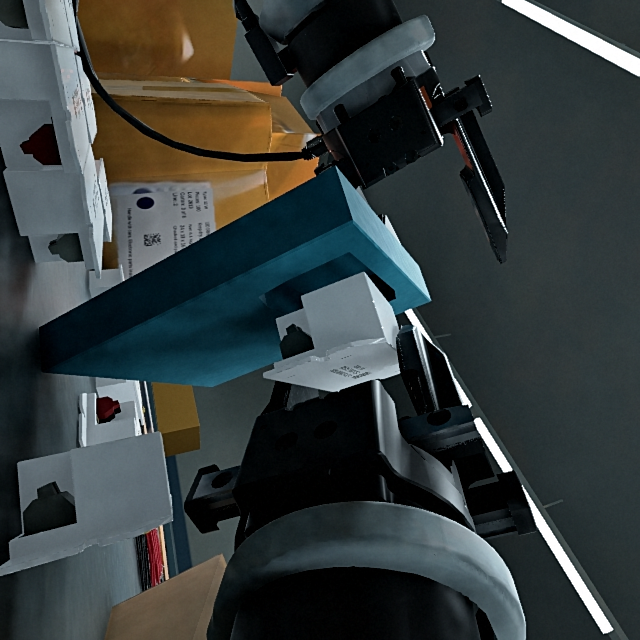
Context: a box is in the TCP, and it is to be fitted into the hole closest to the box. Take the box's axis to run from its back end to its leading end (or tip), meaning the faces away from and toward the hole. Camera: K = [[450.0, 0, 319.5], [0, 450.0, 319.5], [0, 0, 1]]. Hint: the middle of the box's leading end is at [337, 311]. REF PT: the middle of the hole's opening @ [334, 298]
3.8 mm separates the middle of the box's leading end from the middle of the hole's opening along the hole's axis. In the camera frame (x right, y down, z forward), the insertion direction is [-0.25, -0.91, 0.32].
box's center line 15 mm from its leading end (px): [347, 346]
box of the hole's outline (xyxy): [247, 251, 403, 329]
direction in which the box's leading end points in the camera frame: [-0.26, -0.92, 0.30]
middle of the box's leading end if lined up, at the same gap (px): [337, 306]
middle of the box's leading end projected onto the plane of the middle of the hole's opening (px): [334, 303]
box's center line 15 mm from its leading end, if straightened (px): [347, 346]

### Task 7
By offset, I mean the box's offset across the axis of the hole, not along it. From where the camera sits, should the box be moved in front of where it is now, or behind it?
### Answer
in front

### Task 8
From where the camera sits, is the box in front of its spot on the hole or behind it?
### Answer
behind

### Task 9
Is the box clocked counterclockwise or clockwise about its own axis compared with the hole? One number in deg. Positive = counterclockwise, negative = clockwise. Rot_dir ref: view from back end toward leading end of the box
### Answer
-6.4

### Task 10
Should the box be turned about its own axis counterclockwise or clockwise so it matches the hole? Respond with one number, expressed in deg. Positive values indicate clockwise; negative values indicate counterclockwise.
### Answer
-6.4

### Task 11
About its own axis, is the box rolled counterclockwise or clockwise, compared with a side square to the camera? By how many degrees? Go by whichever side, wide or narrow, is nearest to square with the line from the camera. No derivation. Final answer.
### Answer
12.6° counterclockwise

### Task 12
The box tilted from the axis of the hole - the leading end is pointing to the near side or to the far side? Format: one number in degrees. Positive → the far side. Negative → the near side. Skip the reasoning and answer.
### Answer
-0.9
